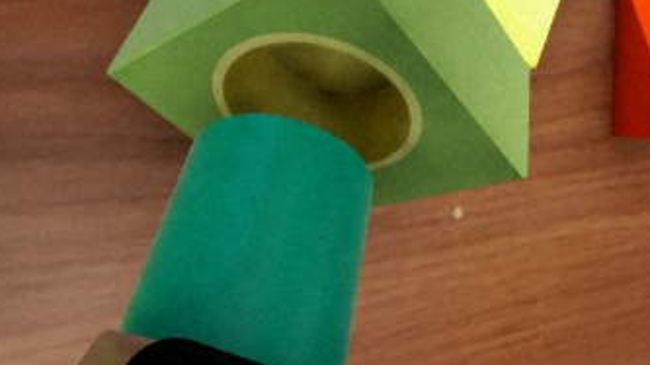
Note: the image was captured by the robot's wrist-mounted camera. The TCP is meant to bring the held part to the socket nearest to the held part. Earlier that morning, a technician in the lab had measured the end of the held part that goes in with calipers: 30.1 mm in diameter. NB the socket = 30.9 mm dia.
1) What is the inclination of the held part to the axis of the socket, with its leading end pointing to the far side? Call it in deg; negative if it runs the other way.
1
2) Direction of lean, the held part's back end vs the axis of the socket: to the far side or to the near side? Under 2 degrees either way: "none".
none
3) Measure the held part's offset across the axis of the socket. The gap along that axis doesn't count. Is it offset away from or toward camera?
Away
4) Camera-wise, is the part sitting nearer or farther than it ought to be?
farther
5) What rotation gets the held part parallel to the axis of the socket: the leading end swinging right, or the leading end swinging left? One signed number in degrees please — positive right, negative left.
2
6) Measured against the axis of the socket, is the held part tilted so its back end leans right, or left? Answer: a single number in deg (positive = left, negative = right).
-2
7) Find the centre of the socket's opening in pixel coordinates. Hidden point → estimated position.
(315, 112)
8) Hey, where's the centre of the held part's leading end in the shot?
(282, 170)
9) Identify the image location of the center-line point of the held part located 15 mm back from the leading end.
(258, 253)
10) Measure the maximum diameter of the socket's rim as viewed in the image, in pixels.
193 px
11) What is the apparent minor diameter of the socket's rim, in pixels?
117 px
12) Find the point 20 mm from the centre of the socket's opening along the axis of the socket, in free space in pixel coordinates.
(281, 221)
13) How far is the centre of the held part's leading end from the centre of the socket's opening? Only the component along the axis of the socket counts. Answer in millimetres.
7.8 mm
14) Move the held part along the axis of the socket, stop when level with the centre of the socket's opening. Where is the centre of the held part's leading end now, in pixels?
(295, 132)
